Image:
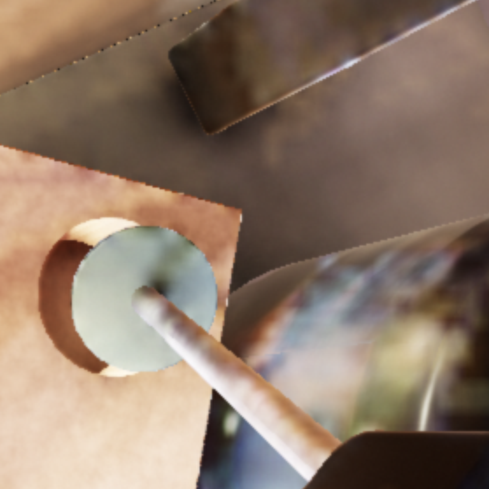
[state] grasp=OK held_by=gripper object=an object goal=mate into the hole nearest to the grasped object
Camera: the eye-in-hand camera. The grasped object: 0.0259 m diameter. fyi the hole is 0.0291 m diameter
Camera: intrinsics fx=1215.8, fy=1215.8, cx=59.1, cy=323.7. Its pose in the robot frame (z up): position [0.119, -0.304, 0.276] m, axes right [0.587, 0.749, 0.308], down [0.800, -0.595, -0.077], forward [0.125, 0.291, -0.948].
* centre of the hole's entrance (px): (113, 296)
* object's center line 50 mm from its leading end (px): (213, 362)
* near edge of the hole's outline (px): (40, 316)
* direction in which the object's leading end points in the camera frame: [-0.12, -0.19, 0.97]
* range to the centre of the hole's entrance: 22.3 cm
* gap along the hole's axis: 10.1 mm
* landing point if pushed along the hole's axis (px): (122, 303)
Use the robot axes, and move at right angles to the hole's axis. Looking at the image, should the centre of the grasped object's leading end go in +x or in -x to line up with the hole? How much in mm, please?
-x, 2.1 mm
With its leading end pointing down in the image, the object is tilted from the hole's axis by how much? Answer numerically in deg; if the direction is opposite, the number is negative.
-12
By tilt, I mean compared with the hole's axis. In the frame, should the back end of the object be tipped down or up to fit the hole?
up
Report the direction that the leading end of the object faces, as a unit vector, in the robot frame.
[-0.10, 0.31, -0.95]
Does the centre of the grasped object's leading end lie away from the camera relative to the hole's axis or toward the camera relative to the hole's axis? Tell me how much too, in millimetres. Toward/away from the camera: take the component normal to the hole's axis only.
away, 1.3 mm
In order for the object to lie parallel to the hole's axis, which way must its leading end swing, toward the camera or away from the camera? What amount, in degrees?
toward, 15°
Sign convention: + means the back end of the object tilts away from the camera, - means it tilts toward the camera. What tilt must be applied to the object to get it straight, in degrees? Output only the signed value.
+15
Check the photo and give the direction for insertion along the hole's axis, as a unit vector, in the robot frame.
[0.00, 0.00, -1.00]
